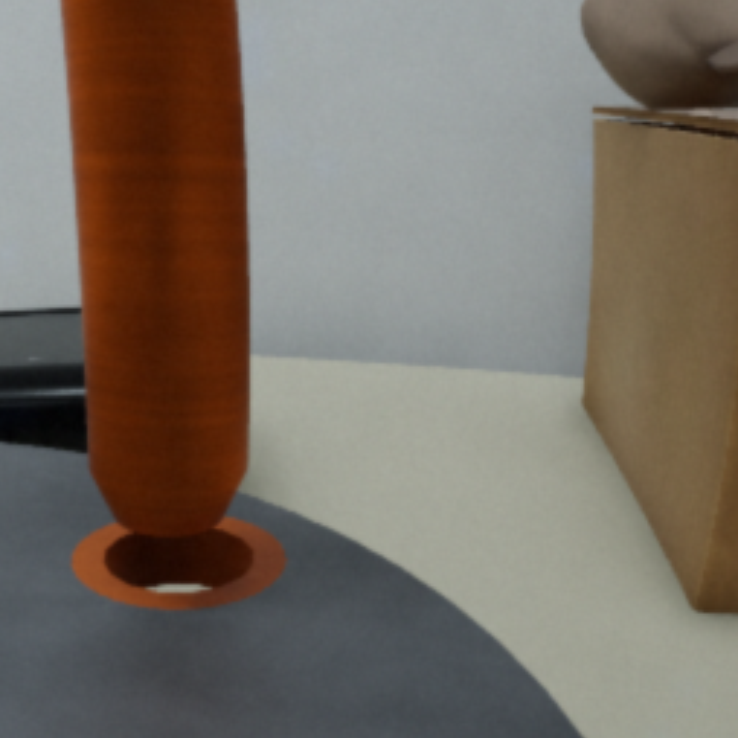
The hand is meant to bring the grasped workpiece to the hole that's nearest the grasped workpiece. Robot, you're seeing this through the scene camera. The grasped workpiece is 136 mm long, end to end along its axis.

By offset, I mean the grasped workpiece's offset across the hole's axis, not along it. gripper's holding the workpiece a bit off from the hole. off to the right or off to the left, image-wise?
to the left
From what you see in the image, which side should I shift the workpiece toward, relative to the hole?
The right
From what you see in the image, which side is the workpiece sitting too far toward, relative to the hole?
The left
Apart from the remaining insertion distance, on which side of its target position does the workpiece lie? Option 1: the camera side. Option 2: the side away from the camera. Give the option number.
1
